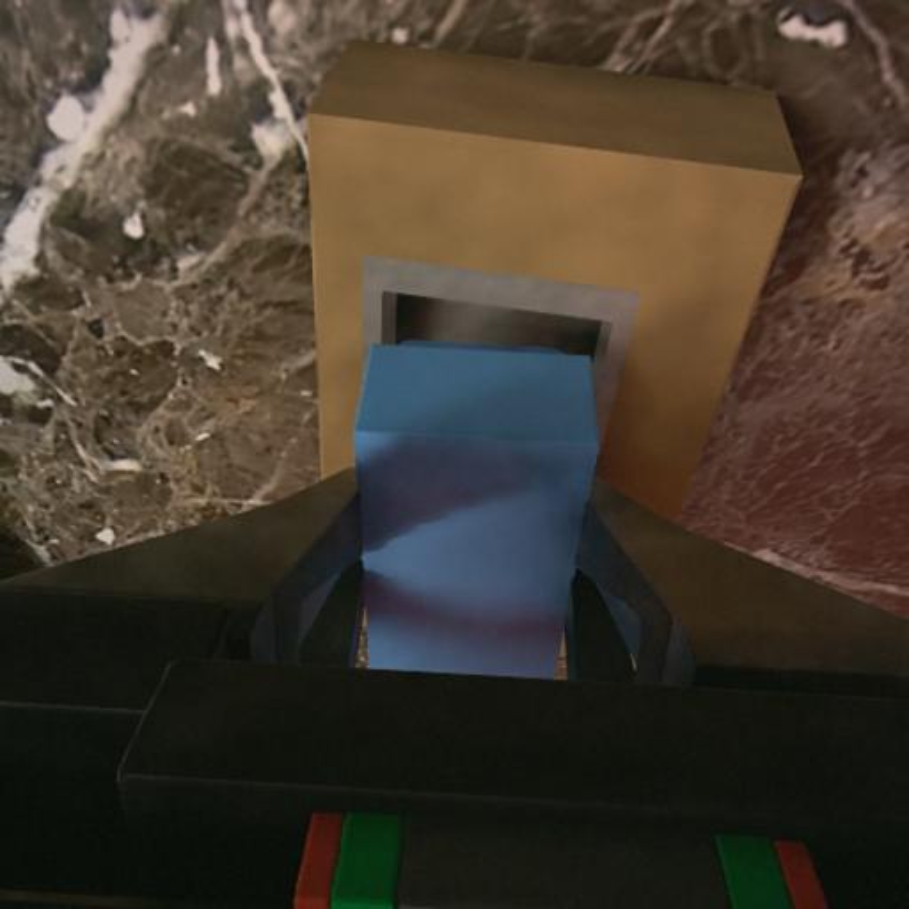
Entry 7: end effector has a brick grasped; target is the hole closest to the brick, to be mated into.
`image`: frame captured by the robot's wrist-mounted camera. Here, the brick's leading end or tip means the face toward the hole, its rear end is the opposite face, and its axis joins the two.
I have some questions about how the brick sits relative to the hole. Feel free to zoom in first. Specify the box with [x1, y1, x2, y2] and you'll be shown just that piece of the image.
[120, 200, 680, 760]
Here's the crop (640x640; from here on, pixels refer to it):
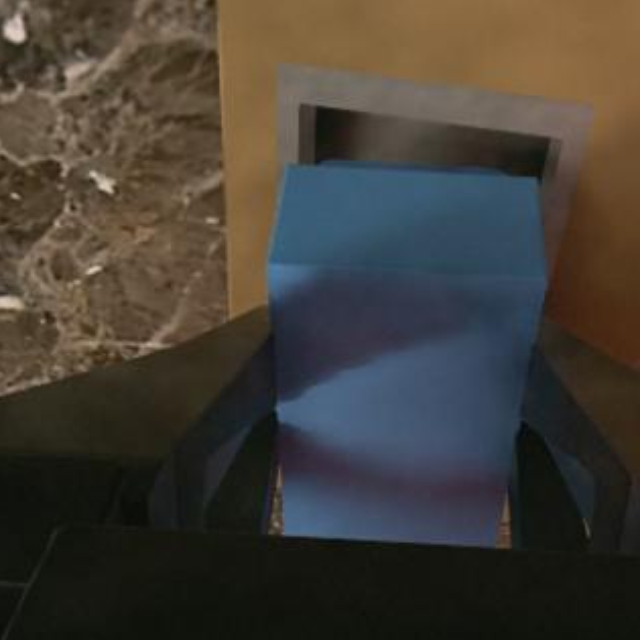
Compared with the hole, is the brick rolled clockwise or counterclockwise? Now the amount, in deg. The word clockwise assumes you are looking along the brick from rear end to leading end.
counterclockwise, 3°
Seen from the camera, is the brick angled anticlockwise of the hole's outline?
Yes
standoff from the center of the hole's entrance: 4 mm
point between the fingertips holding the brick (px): (401, 358)
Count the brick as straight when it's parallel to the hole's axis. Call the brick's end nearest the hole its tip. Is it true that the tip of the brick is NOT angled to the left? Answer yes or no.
no
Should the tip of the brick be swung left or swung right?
It should be swung right.
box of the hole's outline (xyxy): [292, 103, 564, 454]
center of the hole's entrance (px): (407, 304)
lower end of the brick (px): (403, 321)
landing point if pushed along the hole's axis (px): (405, 304)
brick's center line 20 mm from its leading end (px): (397, 426)
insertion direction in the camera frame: [0.13, -0.68, 0.72]
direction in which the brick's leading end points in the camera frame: [0.05, -0.69, 0.72]
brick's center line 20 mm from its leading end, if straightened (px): (386, 425)
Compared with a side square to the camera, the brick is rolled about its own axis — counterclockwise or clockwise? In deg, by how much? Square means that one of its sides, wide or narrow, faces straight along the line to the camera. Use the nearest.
0°
